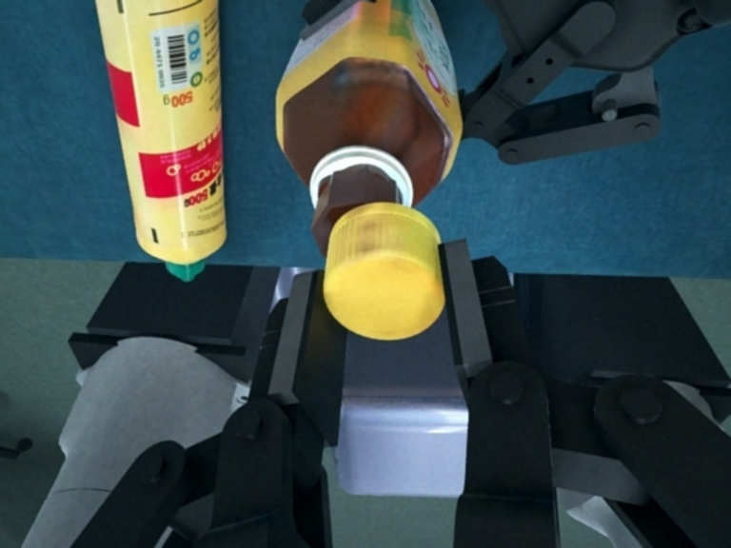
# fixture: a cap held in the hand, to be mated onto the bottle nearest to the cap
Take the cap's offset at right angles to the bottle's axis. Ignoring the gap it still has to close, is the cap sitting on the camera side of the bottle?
No
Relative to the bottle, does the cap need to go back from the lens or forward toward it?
Forward toward the lens, 1.5 mm.
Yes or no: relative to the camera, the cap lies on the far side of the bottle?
Yes
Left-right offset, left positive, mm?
-7.1 mm
